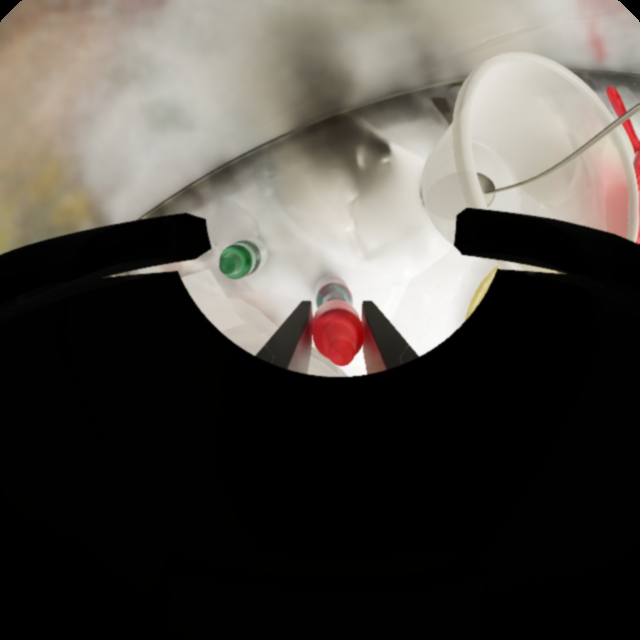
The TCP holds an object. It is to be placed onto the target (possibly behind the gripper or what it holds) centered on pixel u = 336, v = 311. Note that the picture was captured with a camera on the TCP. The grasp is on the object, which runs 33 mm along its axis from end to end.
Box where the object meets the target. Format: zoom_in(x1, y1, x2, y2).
zoom_in(300, 250, 430, 380)
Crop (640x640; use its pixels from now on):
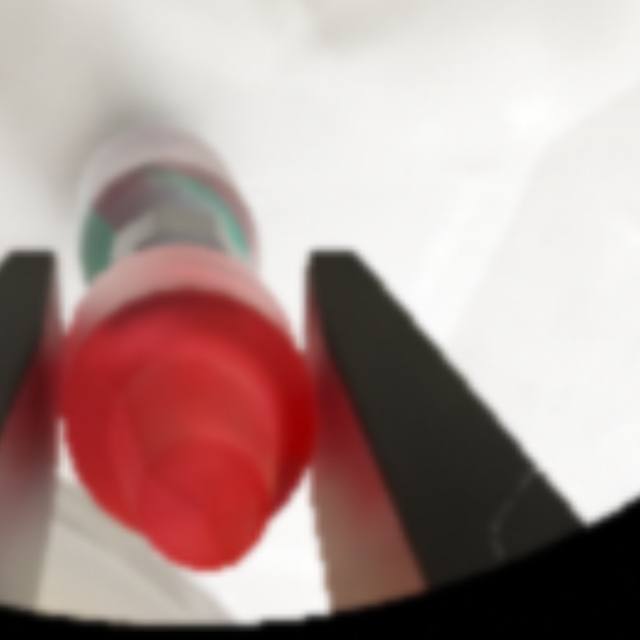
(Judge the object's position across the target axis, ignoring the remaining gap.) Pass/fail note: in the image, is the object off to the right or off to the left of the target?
Off to the left
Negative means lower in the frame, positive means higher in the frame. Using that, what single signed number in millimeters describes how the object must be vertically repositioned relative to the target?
-5.1 mm
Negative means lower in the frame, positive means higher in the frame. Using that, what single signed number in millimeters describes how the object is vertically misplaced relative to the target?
+5.1 mm
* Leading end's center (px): (181, 363)
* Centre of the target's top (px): (177, 300)
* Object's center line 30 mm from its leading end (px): (185, 491)
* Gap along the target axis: 39.0 mm
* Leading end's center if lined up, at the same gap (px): (189, 418)
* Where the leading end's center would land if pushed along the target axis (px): (171, 257)
